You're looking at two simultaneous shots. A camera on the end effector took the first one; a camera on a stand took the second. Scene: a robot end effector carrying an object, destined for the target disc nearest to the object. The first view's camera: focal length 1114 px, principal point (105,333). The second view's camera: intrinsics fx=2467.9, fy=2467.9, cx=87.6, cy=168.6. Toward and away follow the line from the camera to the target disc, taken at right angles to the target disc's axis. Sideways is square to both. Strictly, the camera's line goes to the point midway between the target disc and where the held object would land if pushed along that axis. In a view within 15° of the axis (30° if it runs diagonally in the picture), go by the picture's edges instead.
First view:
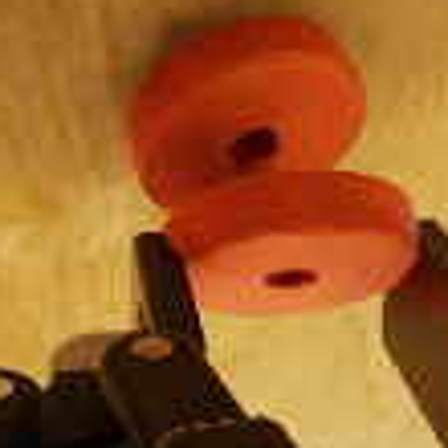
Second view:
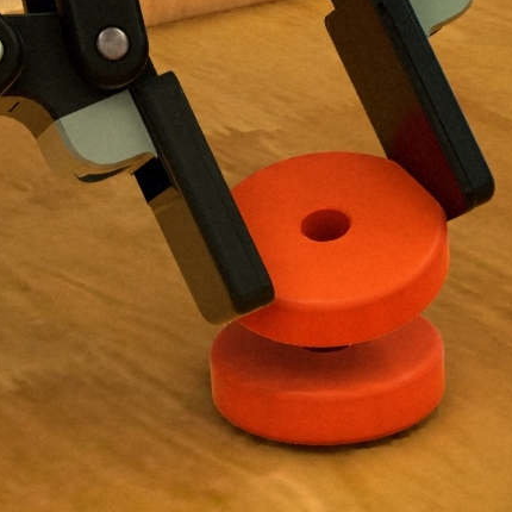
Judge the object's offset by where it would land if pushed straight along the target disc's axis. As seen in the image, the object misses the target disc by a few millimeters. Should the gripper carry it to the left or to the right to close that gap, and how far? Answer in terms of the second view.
To the left, 1 mm
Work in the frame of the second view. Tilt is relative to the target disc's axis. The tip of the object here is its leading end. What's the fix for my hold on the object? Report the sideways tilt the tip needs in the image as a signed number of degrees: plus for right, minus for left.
-3°
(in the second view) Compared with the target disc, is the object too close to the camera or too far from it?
Too close
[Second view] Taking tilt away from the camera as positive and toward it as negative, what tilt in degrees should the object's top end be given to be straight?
+18°
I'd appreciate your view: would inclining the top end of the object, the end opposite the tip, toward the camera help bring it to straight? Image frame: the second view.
No
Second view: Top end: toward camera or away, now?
toward
